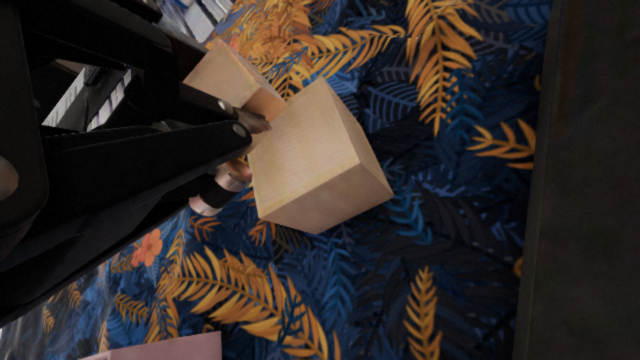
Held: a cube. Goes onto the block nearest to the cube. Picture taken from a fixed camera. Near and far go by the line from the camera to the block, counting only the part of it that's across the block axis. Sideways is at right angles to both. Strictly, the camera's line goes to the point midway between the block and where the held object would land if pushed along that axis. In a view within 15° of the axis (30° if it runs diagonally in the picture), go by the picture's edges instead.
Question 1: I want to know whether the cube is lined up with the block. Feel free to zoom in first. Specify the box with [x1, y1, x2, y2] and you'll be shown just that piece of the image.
[130, 0, 440, 310]
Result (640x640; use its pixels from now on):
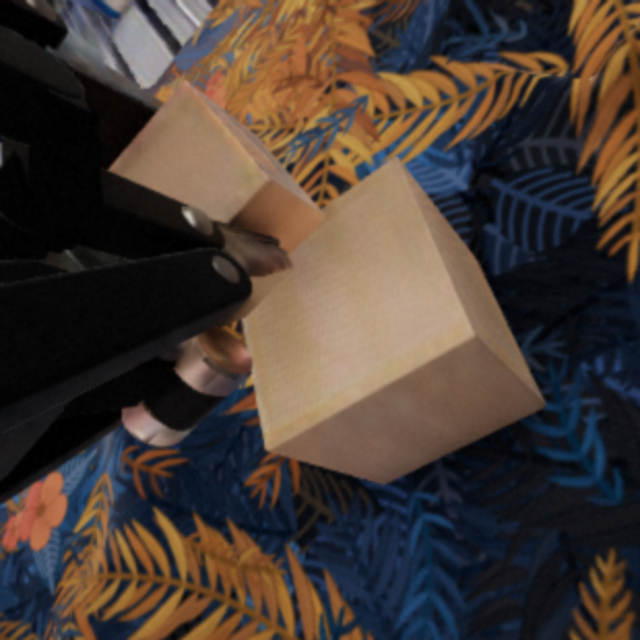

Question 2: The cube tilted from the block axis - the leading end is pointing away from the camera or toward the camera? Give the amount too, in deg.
24° away

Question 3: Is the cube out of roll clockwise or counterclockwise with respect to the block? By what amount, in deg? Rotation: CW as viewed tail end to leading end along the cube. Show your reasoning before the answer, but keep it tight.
Across its leading end, its midline runs from (213, 258) to (291, 175)
Matched to the block, that would run from (206, 247) to (299, 187)
So it's rolled about 14° counterclockwise
Answer: 14° counterclockwise

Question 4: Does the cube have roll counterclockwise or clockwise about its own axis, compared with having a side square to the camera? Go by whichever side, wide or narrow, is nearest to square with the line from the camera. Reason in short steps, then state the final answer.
Across its leading end, its midline runs from (213, 258) to (291, 175)
Square to the camera, that would run from (228, 270) to (275, 163)
So it's rolled about 22° clockwise
Answer: clockwise

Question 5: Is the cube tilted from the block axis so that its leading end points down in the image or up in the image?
up

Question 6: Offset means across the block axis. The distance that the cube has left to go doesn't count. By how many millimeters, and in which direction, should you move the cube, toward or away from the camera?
25.1 mm toward the camera

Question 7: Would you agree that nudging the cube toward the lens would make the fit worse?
No
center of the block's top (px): (332, 297)
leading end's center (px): (251, 218)
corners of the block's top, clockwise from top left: (231, 271), (396, 153), (476, 335), (264, 452)
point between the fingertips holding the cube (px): (216, 216)
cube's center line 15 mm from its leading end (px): (218, 201)
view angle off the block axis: 45°
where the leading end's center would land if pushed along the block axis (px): (290, 247)
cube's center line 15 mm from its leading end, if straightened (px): (207, 183)
